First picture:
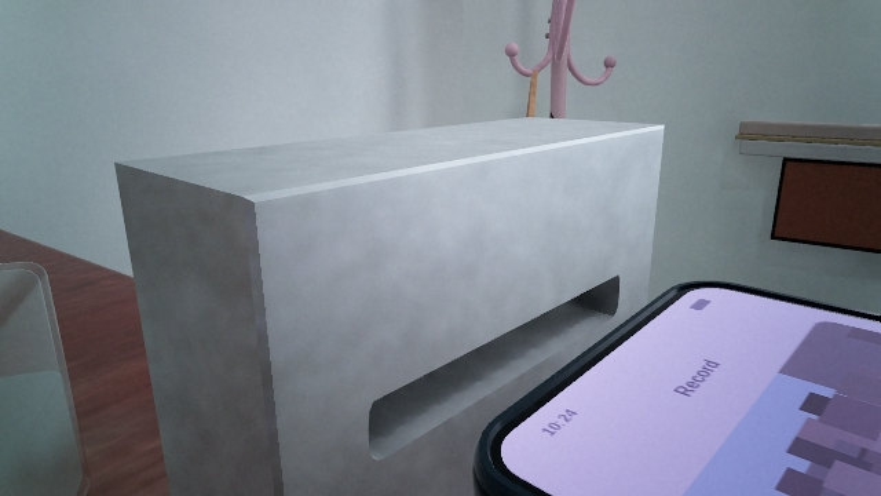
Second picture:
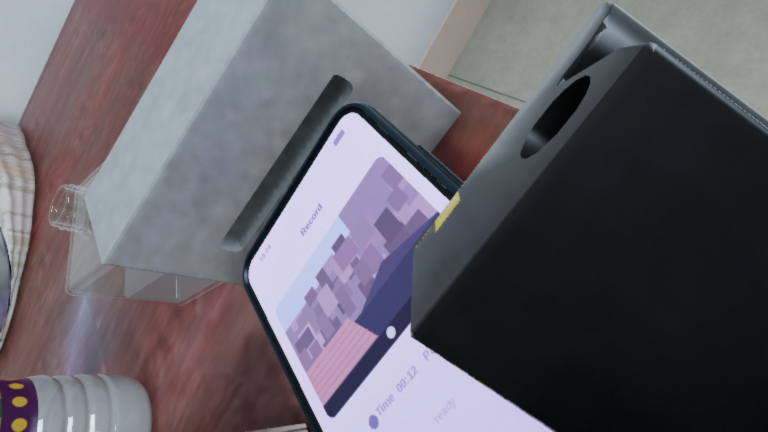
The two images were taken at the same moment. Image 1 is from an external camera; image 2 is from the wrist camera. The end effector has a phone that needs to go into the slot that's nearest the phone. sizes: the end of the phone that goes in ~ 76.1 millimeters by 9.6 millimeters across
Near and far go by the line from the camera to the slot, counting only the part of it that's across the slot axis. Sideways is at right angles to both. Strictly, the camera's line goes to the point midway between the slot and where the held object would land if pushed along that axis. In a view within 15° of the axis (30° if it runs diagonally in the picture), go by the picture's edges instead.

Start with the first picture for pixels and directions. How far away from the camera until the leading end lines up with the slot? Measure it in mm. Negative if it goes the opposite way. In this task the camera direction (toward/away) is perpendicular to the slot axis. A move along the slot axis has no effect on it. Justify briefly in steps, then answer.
The first picture: leading end at x=591, y=362, slot at x=523, y=348
The second picture: leading end at x=297, y=188, slot at x=284, y=169
Let g be the gap along the axis, d the offset away from the first picture's camera, and s the offset downward in the first picture
s ≈ -1.9 mm
In the first picture it looks 11.8 mm out along the axis: 0.86 g + 0.51 d = 11.8
In the second picture it looks -0.6 mm across the axis (right is positive): 0.99 d - 0.13 s = -0.6
Solving: g = 14.2 mm, d = -0.9 mm
=> 0.9
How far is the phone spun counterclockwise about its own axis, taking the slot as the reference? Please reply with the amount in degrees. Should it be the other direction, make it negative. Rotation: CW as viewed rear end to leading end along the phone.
5
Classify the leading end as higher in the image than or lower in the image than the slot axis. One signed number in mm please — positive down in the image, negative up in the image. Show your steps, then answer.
Leading end at x=591, y=362, slot at x=523, y=348
Gap along the axis ≈ 14.3 mm
Pushed straight in, it lands at x=524, y=338
Its miss has a component of 10.0 px up in the image
Scale that way ≈ 5.25 px/mm
Offset = 10.0 / 5.25 = 1.9 mm
=> -1.9
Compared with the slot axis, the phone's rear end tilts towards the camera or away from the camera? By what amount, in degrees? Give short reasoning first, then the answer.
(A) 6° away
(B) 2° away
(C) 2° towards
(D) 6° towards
If it were straight, the phone would be seen about 65° from end-on
It's seen about 63° from end-on
Its rear end leans 65 - 63 = 2° towards the camera, so its leading end points away from the camera
=> C
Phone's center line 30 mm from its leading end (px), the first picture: x=778, y=429
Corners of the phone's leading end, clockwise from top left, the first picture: x=464, y=430, x=674, y=278, x=672, y=318, x=468, y=484
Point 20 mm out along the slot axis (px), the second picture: x=309, y=200
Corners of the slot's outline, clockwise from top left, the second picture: x=335, y=72, x=356, y=86, x=240, y=253, x=216, y=248
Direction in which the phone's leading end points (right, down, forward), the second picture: [-0.52, -0.60, 0.61]
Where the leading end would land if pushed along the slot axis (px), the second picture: x=280, y=167
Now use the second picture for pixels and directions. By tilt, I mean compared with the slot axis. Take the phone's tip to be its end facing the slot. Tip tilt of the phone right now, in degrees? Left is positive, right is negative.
-2°
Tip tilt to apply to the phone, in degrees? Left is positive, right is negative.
+2°
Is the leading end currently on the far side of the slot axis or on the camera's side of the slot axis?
Camera's side
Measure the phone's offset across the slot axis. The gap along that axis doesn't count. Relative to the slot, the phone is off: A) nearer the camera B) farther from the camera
A
